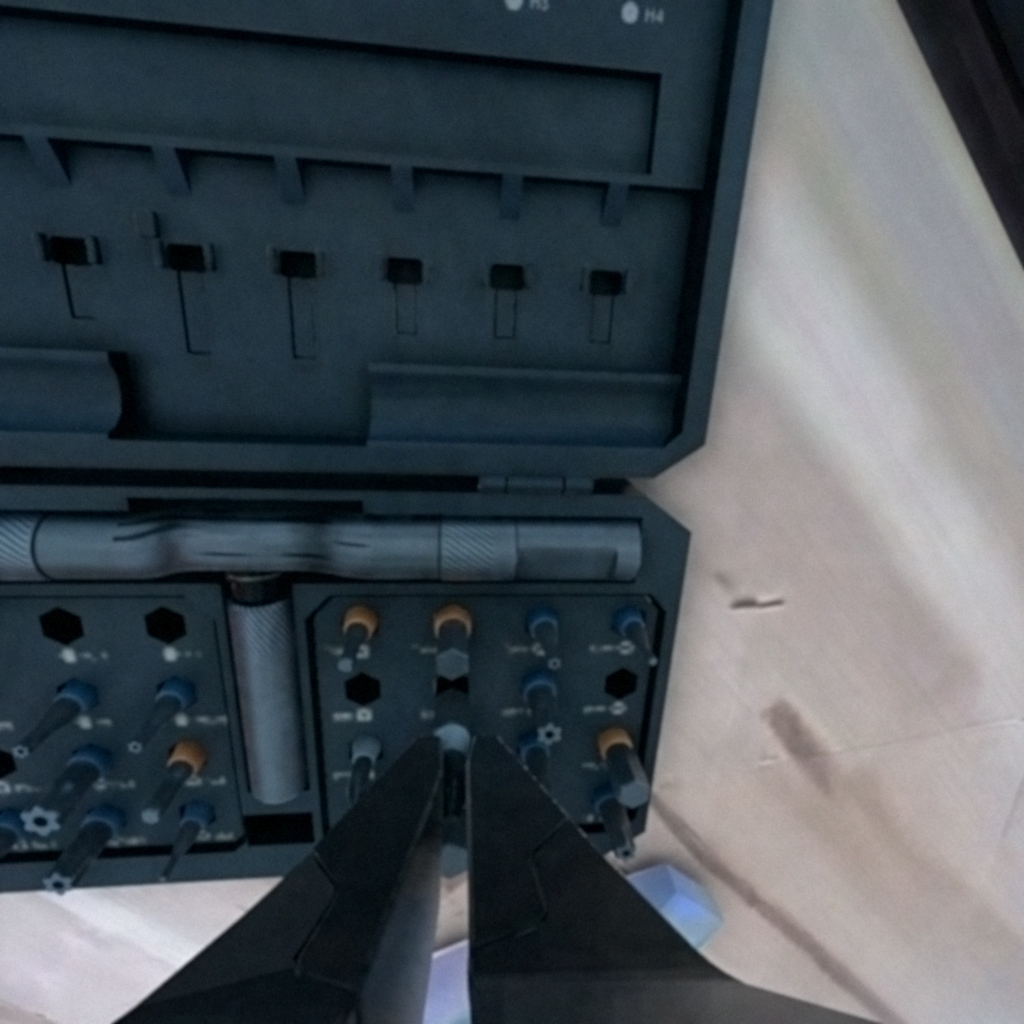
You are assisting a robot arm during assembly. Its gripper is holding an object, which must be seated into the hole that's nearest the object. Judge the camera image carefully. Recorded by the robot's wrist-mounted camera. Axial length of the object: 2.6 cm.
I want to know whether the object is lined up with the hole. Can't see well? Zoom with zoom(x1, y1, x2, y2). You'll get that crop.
zoom(280, 540, 580, 840)
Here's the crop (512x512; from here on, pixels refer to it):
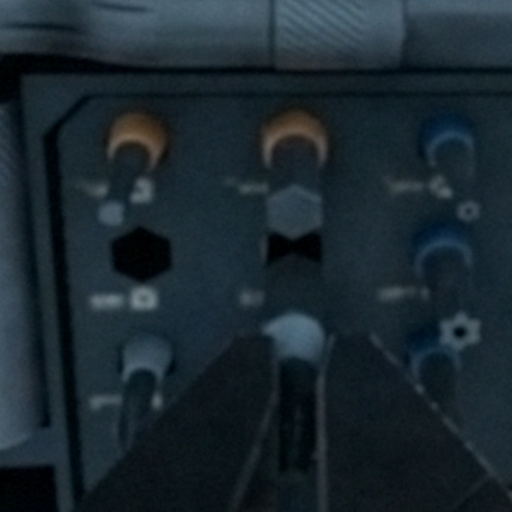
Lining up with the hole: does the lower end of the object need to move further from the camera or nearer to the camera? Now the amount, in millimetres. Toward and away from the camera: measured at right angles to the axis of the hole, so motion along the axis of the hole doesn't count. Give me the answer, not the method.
further, 3.0 mm
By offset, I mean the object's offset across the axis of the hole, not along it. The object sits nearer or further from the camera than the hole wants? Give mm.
Nearer, 3.0 mm.
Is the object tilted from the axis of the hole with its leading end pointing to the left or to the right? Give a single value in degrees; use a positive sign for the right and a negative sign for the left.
-0.2
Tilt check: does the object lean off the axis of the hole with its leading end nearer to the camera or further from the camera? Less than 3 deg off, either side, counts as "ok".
ok
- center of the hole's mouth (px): (293, 251)
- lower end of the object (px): (293, 276)
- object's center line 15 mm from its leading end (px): (292, 380)
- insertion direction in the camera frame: [-0.10, -0.30, 0.95]
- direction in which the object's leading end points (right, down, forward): [-0.10, -0.32, 0.94]
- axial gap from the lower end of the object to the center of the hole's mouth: 8.6 mm
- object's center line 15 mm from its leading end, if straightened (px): (292, 378)
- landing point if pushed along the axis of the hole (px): (294, 230)
